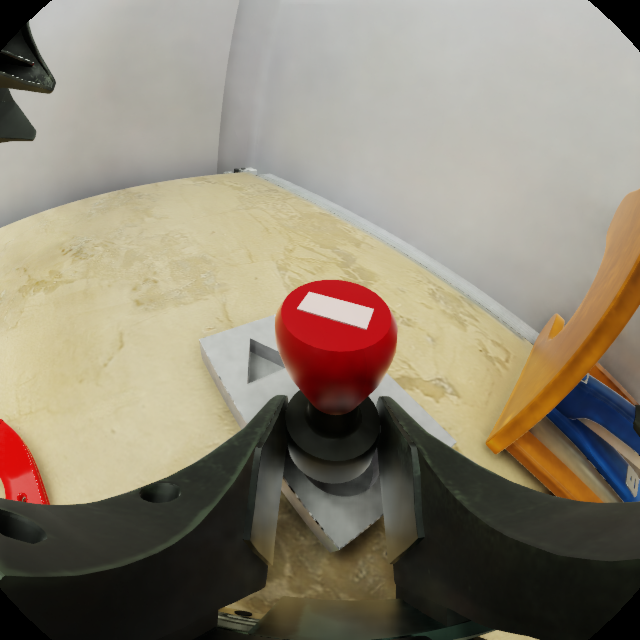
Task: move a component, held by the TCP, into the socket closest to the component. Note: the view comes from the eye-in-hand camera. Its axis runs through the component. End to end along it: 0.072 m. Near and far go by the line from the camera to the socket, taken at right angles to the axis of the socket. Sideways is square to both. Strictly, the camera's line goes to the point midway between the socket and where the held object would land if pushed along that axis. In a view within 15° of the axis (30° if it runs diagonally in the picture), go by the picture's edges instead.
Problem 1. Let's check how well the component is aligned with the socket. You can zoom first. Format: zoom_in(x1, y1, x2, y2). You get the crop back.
zoom_in(200, 210, 500, 510)
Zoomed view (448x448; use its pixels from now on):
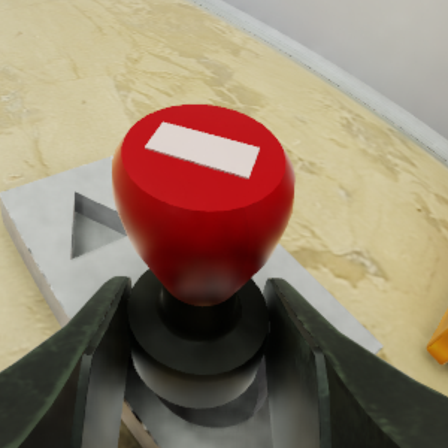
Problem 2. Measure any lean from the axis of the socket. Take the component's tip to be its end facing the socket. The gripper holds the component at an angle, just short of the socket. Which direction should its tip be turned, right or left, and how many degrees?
Left, 11 degrees
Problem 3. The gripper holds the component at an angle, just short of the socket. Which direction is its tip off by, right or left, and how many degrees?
Right, 11 degrees
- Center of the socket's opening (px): [208, 365]
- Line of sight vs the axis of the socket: 27 degrees
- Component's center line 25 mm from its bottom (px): [194, 303]
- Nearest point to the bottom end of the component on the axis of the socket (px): [212, 359]
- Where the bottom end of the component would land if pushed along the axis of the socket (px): [191, 355]
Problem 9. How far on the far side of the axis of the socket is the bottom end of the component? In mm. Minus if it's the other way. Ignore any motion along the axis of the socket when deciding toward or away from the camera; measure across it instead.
0
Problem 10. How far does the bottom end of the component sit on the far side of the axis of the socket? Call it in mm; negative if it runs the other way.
0
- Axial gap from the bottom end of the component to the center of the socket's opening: 5 mm
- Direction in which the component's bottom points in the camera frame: [0.03, 0.78, 0.62]
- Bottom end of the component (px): [194, 349]
